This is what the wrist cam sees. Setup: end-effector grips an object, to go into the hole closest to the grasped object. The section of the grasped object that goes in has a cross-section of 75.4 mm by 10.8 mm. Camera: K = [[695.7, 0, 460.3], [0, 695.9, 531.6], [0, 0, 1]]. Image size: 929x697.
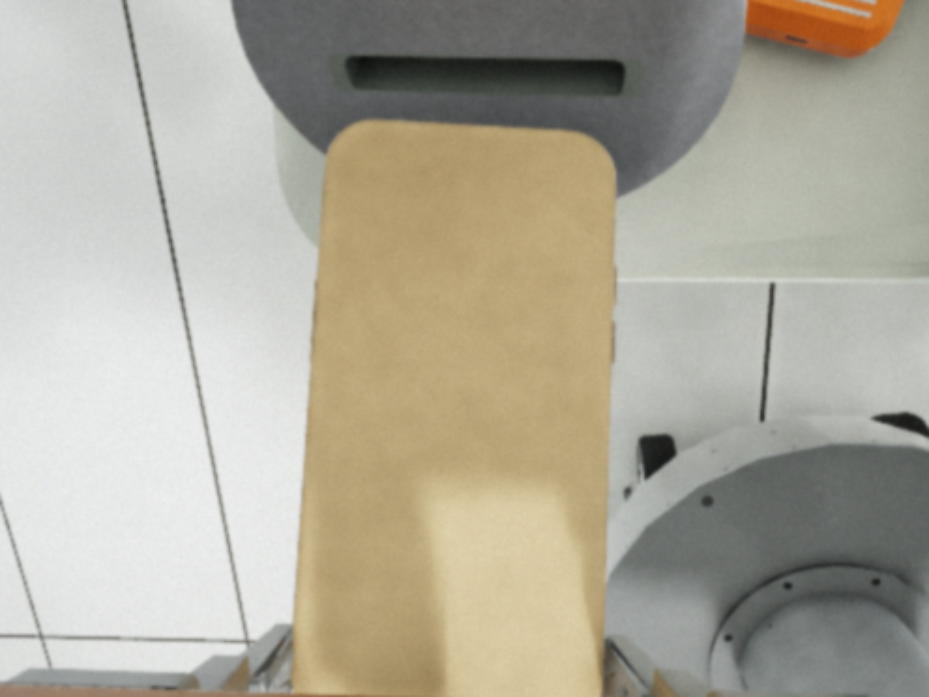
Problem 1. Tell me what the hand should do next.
Tilt the object's tail end 5 degrees left and 2 degrees toward the camera, pivoting on its leading end. Roll it 8 degrees counterclockwise, as seen from its tail end. Shift the object 4 mm away from the camera. Then guide it straight in.
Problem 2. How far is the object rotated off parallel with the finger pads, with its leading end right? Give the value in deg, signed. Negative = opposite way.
1
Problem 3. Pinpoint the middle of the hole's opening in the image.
[482, 75]
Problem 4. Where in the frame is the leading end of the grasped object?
[473, 133]
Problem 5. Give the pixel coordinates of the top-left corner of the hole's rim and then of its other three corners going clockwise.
[341, 55], [627, 60], [622, 95], [353, 89]
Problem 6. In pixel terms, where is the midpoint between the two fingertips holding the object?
[450, 660]
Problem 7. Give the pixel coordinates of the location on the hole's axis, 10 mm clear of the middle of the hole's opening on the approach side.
[477, 108]
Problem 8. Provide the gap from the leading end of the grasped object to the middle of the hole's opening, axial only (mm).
21 mm
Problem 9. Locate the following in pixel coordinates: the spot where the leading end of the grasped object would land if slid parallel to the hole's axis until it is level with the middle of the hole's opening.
[482, 62]
